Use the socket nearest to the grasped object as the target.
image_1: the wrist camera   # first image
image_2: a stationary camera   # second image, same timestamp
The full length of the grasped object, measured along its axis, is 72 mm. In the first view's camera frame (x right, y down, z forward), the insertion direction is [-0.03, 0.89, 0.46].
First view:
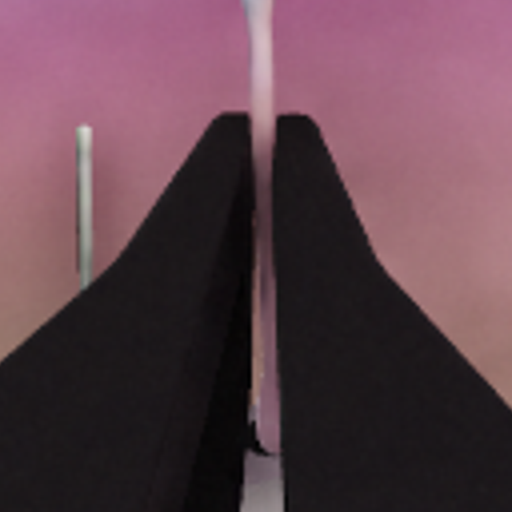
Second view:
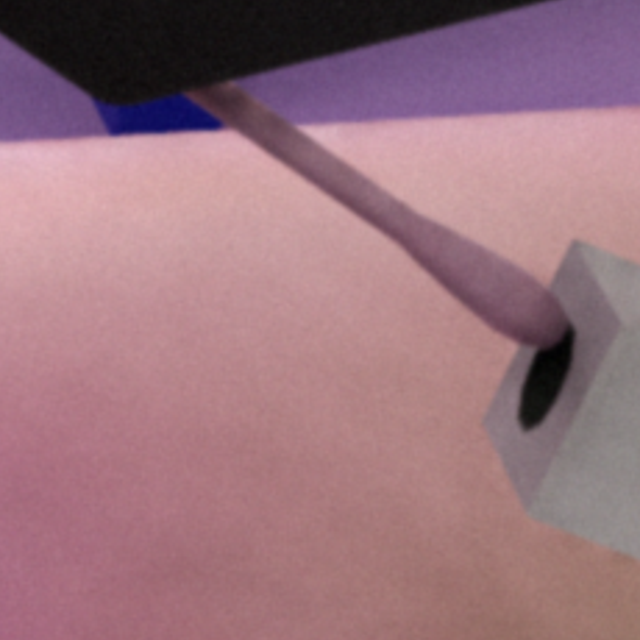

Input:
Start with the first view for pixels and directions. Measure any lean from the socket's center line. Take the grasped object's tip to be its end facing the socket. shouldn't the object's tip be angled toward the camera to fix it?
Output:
yes

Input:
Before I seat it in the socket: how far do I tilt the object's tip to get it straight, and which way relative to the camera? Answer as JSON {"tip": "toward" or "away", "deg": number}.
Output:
{"tip": "toward", "deg": 15.2}

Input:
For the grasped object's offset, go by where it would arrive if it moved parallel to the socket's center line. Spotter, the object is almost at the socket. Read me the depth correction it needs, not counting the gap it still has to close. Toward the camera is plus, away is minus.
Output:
-3.1 mm

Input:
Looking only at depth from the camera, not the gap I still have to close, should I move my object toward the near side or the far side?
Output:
Toward the far side.

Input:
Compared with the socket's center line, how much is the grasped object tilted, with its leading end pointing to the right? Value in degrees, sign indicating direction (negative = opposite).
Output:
0.5
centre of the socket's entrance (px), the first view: (274, 435)
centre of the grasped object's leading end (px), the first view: (276, 448)
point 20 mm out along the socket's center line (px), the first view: (270, 281)
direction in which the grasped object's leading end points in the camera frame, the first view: [-0.04, 0.74, 0.67]
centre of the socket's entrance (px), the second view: (546, 375)
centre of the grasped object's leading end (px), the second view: (561, 336)
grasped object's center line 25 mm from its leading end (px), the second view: (256, 119)
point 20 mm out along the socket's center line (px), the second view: (257, 260)
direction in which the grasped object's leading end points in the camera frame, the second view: [0.68, 0.48, 0.55]
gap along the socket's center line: 0.6 mm
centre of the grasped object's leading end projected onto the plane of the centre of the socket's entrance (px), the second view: (570, 340)
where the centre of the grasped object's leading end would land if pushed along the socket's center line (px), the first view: (276, 453)

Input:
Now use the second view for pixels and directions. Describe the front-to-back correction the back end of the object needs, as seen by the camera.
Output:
Leaning away from the camera

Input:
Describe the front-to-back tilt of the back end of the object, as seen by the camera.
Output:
Leaning toward the camera
